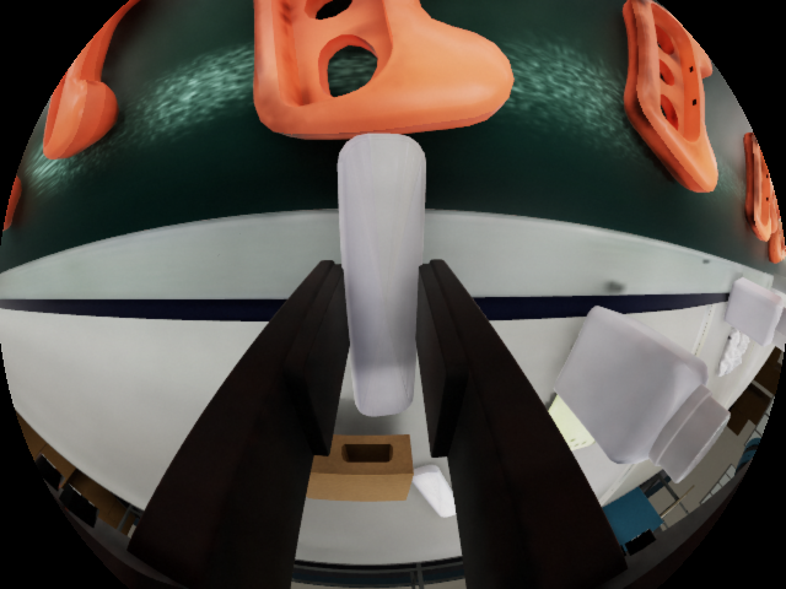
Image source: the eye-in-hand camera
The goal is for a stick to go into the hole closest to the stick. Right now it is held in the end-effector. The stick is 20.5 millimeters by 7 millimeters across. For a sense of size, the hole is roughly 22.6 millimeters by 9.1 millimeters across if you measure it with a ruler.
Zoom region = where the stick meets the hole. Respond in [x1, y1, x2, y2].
[200, 200, 520, 520]
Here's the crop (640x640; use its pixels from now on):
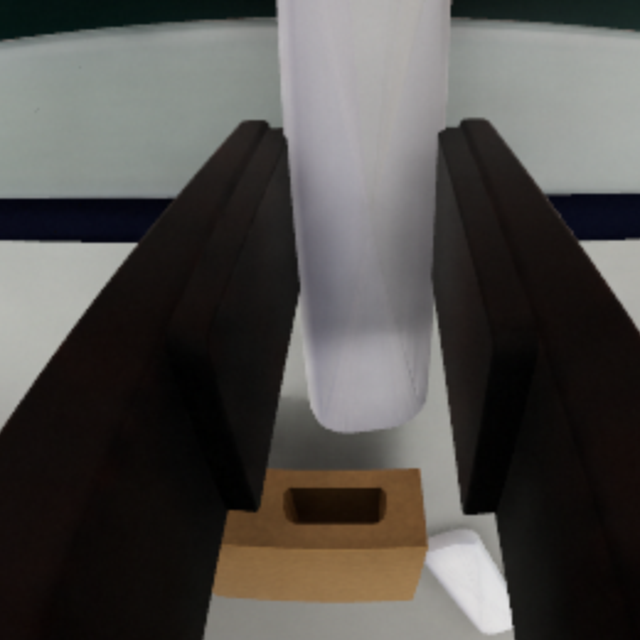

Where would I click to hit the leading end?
(369, 421)

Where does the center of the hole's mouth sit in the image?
(334, 506)

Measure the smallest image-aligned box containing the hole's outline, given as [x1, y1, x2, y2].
[283, 487, 386, 524]

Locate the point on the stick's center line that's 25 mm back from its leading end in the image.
(367, 318)

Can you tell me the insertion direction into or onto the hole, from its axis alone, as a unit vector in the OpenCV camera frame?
[-0.02, 0.84, 0.55]

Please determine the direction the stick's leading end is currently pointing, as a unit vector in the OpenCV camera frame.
[-0.01, 0.90, 0.44]

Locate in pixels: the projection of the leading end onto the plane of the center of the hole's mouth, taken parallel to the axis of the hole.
(369, 488)

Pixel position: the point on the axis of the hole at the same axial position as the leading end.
(326, 442)

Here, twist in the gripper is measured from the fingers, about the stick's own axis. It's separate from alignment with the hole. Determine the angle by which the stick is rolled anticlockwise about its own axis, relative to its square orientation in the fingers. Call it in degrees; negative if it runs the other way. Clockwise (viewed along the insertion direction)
10

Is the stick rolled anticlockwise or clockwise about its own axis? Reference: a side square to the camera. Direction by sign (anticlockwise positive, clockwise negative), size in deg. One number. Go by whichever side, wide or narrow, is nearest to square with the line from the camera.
8

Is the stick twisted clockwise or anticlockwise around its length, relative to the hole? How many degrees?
7 degrees anticlockwise

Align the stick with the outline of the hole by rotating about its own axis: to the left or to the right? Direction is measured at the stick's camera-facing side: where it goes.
left

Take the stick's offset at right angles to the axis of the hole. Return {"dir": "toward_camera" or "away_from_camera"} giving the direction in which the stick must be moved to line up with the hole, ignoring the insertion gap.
{"dir": "toward_camera"}

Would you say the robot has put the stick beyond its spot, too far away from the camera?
Yes

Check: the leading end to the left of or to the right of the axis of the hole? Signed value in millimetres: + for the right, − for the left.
7.8

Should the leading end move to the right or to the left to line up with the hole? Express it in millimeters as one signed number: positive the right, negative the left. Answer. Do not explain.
-7.8

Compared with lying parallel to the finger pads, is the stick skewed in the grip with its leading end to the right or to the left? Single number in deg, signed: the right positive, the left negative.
-1

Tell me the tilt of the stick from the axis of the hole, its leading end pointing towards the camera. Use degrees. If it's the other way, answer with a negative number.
7

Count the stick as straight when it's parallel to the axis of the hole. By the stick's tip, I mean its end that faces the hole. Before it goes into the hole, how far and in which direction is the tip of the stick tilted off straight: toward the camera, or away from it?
7° toward the camera

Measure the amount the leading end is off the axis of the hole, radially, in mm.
8.9
